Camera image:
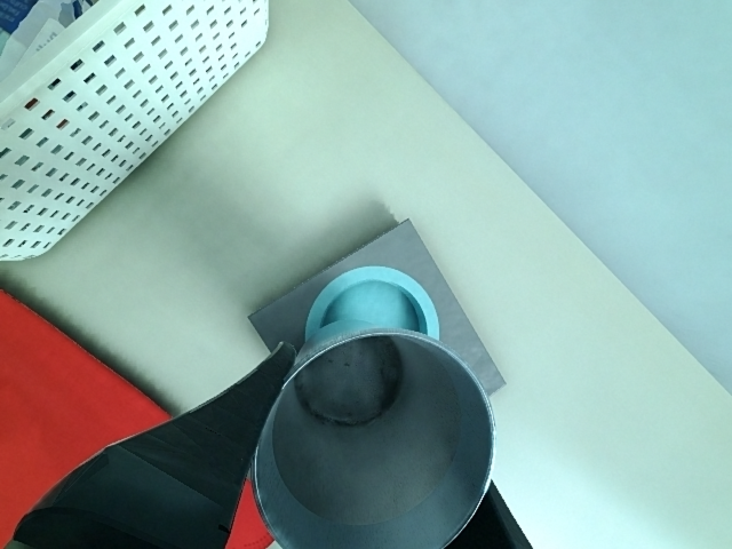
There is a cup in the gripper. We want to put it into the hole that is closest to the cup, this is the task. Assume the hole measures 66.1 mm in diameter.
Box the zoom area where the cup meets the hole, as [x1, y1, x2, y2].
[140, 150, 480, 490]
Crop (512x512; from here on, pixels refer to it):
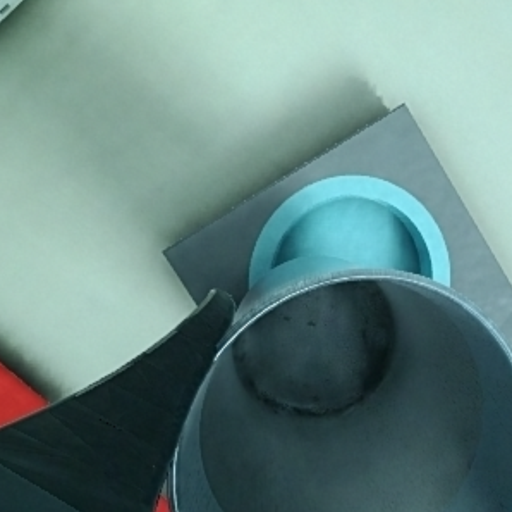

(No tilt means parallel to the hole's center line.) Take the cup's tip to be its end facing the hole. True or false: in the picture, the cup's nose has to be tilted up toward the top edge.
False

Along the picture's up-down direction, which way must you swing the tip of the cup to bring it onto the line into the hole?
Downward

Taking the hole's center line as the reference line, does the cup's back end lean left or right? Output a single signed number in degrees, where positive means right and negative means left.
-1

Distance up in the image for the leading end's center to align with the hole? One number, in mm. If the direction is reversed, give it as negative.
18.6

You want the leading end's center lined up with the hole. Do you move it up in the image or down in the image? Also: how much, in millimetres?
18.6 mm up
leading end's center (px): (314, 336)
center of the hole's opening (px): (354, 279)
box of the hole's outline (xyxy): [269, 194, 432, 364]
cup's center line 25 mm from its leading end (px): (325, 361)
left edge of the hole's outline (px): (269, 281)
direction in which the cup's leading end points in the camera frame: [-0.18, -0.02, 0.98]
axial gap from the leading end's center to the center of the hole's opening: 10.3 mm
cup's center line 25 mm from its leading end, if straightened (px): (327, 357)
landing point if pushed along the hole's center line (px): (310, 329)
